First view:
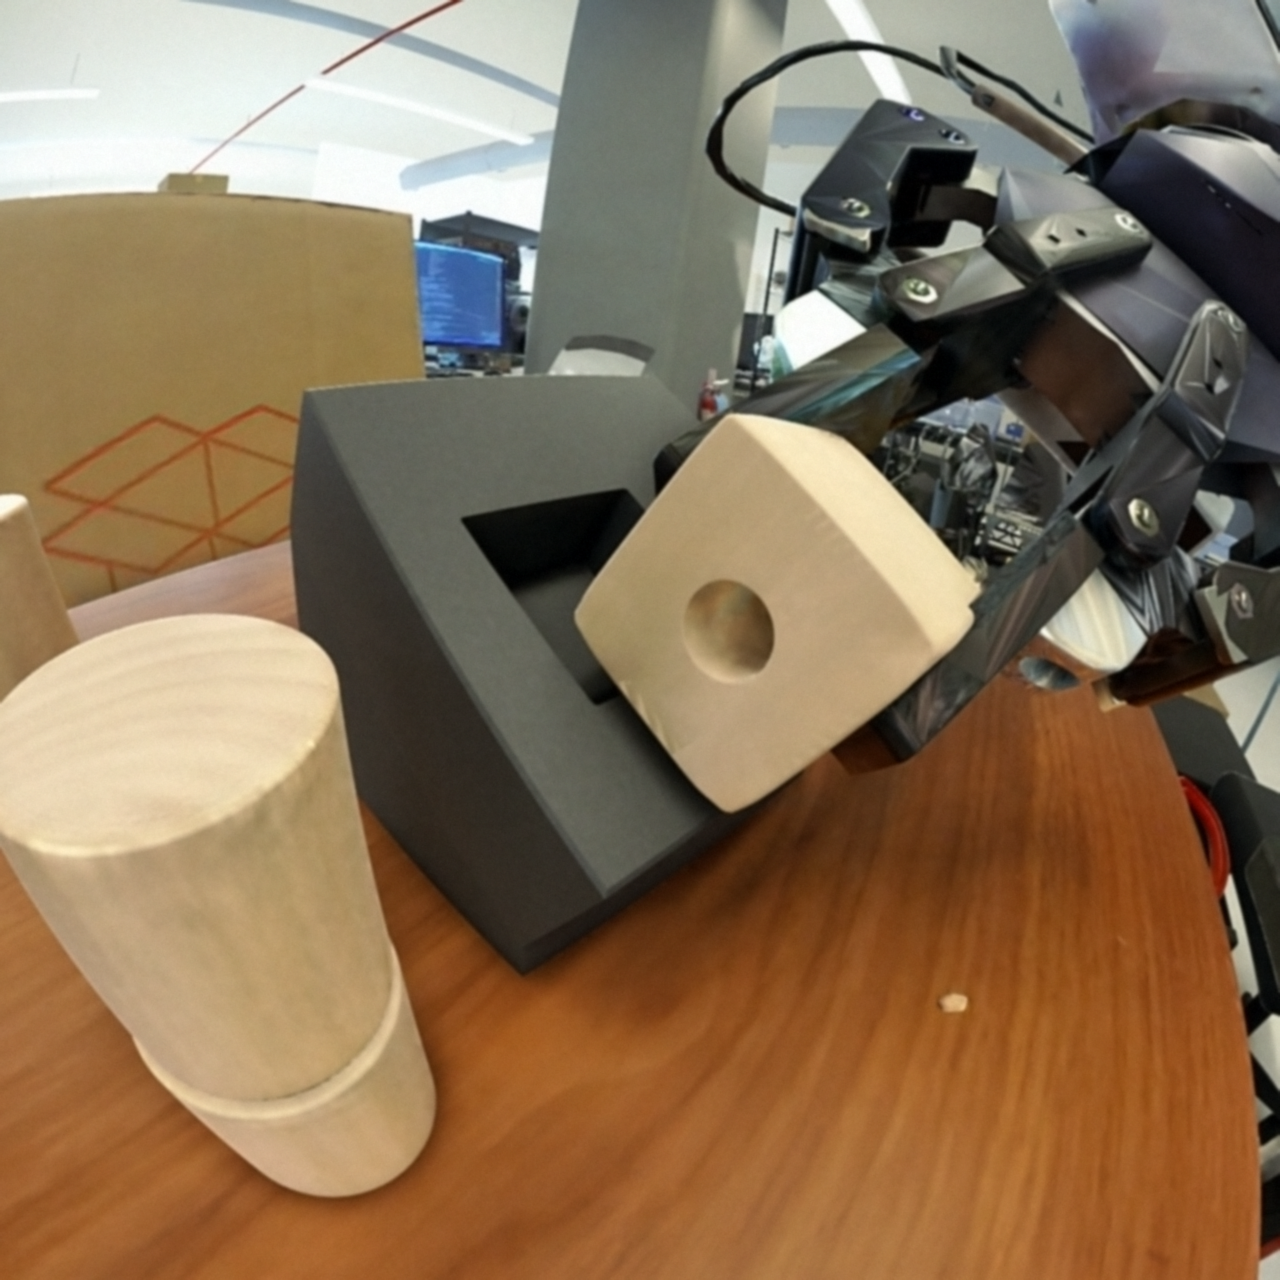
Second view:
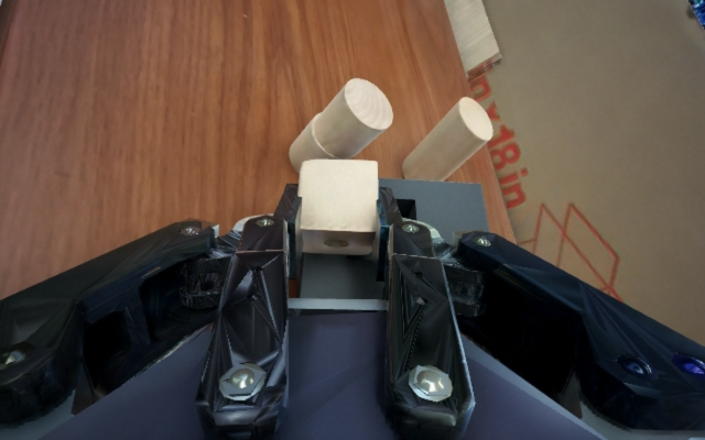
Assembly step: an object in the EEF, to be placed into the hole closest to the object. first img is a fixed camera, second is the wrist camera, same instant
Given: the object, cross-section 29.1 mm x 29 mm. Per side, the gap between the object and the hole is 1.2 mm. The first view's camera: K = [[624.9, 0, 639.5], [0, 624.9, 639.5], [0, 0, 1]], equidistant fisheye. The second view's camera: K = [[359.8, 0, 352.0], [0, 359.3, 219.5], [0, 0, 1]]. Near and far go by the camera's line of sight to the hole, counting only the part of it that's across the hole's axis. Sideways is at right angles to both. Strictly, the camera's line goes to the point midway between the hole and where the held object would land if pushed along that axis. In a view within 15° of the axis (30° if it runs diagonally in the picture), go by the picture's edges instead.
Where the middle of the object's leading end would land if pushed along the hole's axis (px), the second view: (336, 225)
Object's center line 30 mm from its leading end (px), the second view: (338, 192)
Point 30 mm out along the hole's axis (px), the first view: (723, 404)
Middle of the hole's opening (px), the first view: (610, 578)
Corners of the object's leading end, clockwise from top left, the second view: (306, 190), (370, 194), (369, 255), (300, 253)
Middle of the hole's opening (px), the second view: (382, 227)
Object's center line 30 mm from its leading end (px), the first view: (880, 517)
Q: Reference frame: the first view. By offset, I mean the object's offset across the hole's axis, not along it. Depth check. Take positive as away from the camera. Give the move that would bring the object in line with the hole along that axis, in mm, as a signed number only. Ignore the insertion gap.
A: +7.5
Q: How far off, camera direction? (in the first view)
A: 7.5 mm too close to the camera.
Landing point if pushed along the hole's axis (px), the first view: (699, 696)
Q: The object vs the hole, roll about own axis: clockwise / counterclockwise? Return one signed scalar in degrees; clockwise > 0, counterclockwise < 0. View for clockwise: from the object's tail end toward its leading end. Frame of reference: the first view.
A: -0.2
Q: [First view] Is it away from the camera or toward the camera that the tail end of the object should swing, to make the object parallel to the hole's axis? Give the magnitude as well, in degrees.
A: Toward, 6.6 degrees
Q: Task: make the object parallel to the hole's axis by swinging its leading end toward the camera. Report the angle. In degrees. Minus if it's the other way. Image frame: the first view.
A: -6.6
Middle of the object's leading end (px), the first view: (710, 684)
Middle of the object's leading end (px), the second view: (336, 222)
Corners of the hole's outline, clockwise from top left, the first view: (459, 517), (625, 487), (747, 634), (589, 709)
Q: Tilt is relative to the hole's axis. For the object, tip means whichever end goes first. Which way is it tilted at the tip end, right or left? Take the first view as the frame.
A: left
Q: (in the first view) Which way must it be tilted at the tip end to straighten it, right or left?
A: right
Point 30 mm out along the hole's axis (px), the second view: (393, 191)
